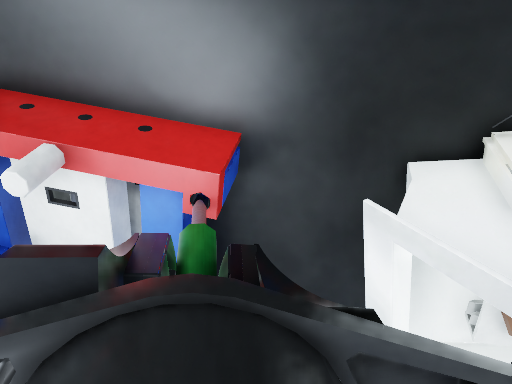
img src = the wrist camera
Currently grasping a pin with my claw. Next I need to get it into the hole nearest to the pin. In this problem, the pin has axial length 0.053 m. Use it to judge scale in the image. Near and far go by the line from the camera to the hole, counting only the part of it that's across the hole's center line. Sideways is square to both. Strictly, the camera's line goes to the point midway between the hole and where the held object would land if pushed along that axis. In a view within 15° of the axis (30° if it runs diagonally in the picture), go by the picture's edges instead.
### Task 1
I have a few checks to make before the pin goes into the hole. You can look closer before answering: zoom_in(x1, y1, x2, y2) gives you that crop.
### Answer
zoom_in(140, 160, 240, 260)
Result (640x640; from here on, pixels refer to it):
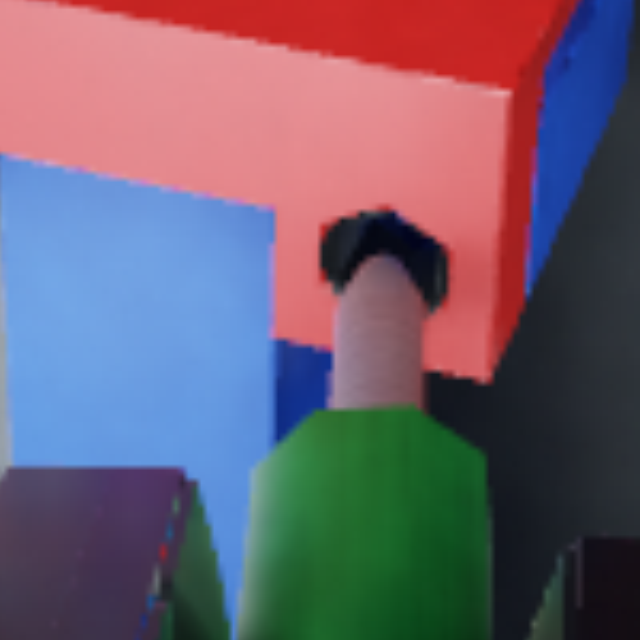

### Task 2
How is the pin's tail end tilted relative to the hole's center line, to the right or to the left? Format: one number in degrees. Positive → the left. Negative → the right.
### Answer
-14

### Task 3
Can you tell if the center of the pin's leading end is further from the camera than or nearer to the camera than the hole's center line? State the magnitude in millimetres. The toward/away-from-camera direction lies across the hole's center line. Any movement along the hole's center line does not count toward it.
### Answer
Nearer, 0.2 mm

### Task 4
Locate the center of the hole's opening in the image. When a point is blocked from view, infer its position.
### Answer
(383, 269)

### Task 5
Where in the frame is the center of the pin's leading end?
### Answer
(383, 270)

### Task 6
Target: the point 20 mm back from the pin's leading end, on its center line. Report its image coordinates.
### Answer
(375, 450)

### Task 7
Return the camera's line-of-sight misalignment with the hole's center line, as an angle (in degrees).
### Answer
38°

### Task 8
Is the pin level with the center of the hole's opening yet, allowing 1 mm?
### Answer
Yes

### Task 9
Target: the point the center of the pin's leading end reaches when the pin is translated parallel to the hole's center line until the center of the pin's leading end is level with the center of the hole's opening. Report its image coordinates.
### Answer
(384, 267)
